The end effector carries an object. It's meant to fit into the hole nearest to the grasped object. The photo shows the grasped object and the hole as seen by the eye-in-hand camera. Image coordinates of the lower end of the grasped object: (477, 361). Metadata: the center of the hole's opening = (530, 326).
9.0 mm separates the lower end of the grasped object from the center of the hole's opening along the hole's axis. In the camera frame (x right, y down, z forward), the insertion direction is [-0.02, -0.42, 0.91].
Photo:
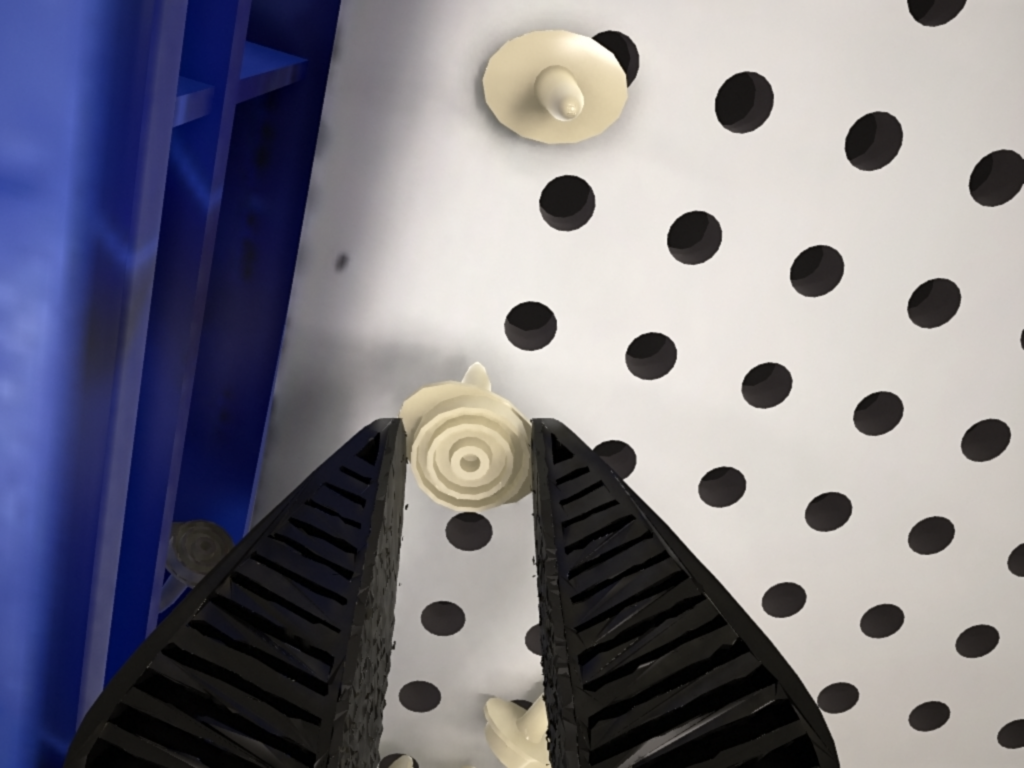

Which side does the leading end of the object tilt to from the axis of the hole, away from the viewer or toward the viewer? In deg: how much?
away, 1°
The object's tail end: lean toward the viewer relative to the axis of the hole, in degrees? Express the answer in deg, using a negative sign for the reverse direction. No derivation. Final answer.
1
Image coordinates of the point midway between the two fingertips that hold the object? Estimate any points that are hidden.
(468, 430)
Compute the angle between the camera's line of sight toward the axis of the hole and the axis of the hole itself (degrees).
21°
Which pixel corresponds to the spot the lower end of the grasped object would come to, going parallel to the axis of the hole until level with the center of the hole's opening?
(478, 343)
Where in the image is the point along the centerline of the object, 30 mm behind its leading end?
(472, 435)
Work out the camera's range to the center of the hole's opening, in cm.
15.9 cm
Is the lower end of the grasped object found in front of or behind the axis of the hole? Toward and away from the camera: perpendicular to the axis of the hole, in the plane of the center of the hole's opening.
behind
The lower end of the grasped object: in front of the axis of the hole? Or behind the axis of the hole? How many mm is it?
behind, 3.2 mm
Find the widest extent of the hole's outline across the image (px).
53 px
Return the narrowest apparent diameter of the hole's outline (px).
50 px
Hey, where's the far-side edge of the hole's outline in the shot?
(531, 351)
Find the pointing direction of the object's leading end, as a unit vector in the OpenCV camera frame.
[-0.01, -0.40, 0.92]
